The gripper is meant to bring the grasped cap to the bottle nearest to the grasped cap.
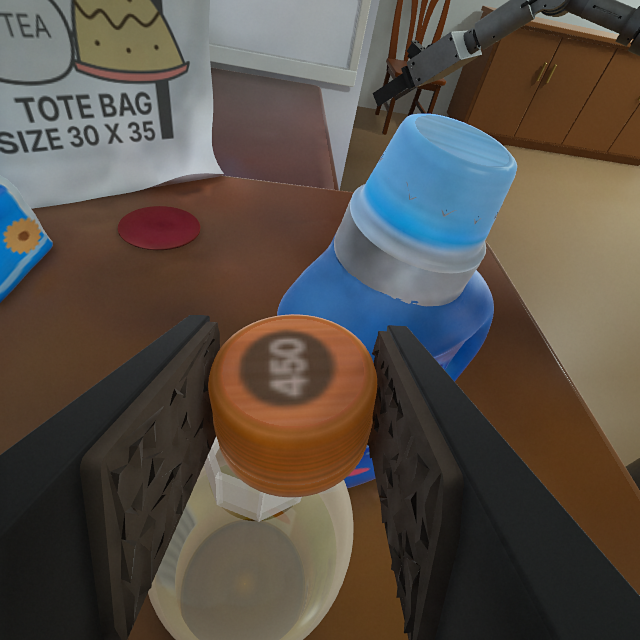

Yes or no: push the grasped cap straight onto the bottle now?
No. Swing the grasped cap's top 7.2° right and 2.3° to the near side, pivoting on its bottom. Move the grasped cap 6 mm left. Then slide it straight on.
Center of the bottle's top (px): (263, 433)
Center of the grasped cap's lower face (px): (294, 423)
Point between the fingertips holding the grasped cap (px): (296, 380)
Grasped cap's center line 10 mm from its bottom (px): (294, 395)
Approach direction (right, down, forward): [-0.16, 0.70, 0.70]
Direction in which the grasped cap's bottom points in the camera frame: [-0.04, 0.74, 0.67]
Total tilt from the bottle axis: 7.6°
